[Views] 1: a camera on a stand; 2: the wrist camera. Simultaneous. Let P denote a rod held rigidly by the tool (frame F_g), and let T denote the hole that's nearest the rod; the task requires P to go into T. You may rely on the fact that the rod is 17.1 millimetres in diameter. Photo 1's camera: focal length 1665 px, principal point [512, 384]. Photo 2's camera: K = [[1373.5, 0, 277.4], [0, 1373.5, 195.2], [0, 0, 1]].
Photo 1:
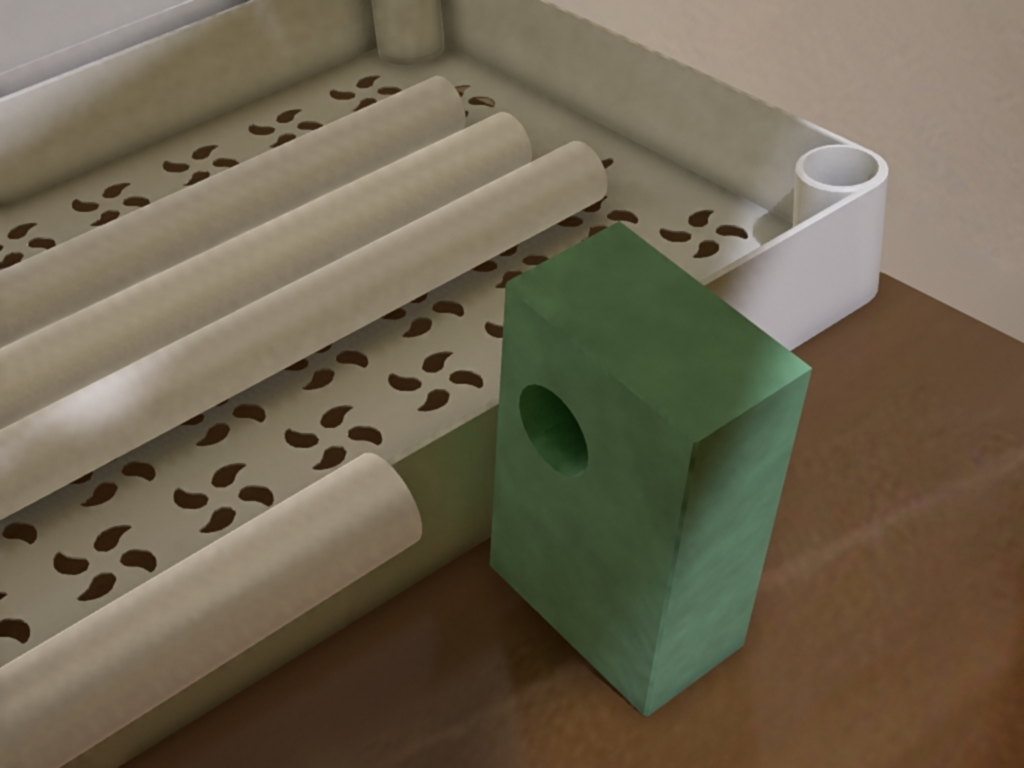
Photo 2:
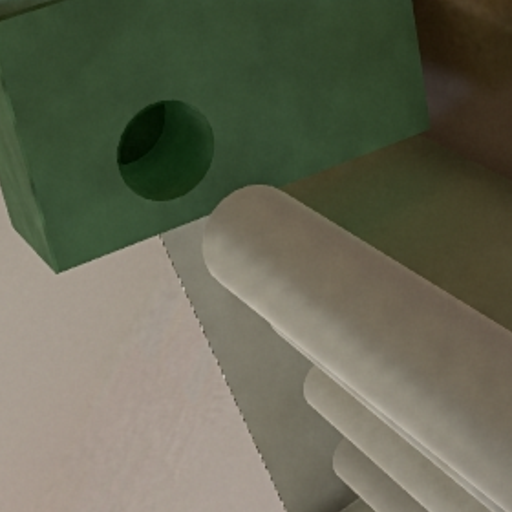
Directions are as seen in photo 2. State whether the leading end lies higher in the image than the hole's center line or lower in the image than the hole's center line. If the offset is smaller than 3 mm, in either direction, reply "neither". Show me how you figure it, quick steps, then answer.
Leading end at [252, 237], hole at [166, 151]
Gap along the axis ≈ 31.6 mm
Pushed straight in, it lands at [172, 179]
Its miss has a component of 29.0 px down in the image
Scale that way ≈ 5.47 px/mm
Offset = 29.0 / 5.47 = 5.3 mm
Final answer: lower

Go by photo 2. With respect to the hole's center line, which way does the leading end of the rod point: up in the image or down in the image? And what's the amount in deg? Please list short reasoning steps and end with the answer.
Leading end at [252, 237]
50 mm back along its center line: [431, 363]
If it were straight, that would be at [428, 366]
The difference has a component of 2.6 px up in the image
At about 7.23 px/mm, that's 2.6 / 7.23 = 0.4 mm
Its rear end leans asin(0.4 / 50) = 0° that way
Final answer: 0 degrees
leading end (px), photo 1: [390, 497]
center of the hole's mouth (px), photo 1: [553, 431]
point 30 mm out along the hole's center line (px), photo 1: [417, 513]
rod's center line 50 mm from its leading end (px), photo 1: [131, 655]
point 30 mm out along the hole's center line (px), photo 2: [241, 203]
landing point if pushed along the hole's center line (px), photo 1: [532, 413]

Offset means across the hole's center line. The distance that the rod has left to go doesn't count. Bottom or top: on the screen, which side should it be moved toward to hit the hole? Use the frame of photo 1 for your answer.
bottom

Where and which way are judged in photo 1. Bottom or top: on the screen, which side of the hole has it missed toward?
top
